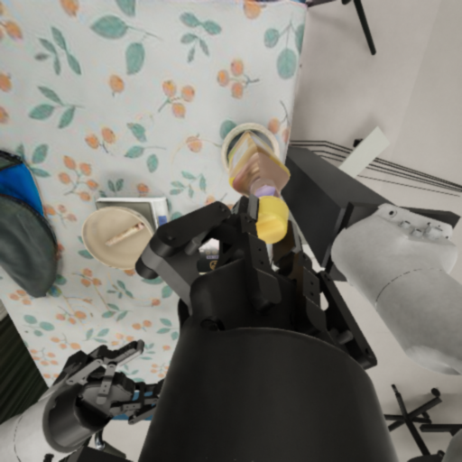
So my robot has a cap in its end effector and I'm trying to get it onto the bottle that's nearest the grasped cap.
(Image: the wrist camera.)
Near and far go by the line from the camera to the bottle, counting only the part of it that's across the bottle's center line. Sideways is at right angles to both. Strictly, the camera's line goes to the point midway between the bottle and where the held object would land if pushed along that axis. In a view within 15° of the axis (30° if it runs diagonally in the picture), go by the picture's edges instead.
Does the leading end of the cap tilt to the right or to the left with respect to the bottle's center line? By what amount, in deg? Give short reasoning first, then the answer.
Leading end at (268, 212)
20 mm back along its center line: (266, 228)
If it were straight, that would be at (272, 223)
The difference has a component of 7.1 px to the left
At about 1.35 px/mm, that's 7.1 / 1.35 = 5.3 mm
Its back end leans asin(5.3 / 20) = 15° that way, so its leading end points to the right
=> Right, 15°
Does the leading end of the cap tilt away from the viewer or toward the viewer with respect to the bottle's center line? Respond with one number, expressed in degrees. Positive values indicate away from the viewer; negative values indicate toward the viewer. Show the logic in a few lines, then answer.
Leading end at (268, 212)
20 mm back along its center line: (266, 228)
If it were straight, that would be at (272, 223)
The difference has a component of 2.6 px away from the viewer
At about 1.17 px/mm, that's 2.6 / 1.17 = 2.2 mm
Its back end leans asin(2.2 / 20) = 6° that way, so its leading end points toward the viewer
=> -6
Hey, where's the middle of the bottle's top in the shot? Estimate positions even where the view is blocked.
(266, 197)
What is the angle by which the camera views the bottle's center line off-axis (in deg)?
22°
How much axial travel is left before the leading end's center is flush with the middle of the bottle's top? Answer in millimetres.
35.0 mm
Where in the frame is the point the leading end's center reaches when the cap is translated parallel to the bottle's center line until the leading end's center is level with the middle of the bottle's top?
(263, 197)
